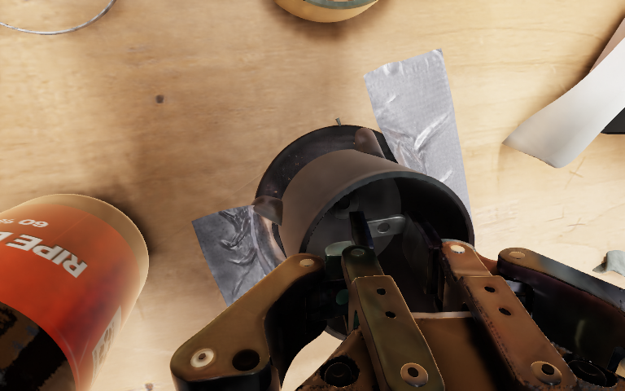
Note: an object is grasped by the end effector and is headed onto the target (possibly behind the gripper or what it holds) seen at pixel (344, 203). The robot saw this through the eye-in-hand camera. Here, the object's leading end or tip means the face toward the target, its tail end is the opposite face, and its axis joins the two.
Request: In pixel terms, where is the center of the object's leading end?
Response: (382, 224)

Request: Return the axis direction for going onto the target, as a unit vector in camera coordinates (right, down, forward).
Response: [-0.21, -0.24, 0.95]

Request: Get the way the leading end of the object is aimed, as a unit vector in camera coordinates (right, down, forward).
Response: [0.00, -0.47, 0.88]

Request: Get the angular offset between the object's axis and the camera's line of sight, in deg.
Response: 35°

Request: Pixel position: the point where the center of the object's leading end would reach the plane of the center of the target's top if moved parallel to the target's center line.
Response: (359, 205)

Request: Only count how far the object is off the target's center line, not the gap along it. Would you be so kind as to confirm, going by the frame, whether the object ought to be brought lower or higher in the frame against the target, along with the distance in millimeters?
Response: Higher, 2.0 mm

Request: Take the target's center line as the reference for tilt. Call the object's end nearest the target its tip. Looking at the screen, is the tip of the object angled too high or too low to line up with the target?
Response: Too high

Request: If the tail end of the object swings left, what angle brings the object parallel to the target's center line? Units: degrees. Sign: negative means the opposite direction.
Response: -12

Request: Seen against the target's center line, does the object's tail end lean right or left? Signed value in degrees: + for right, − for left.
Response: -12
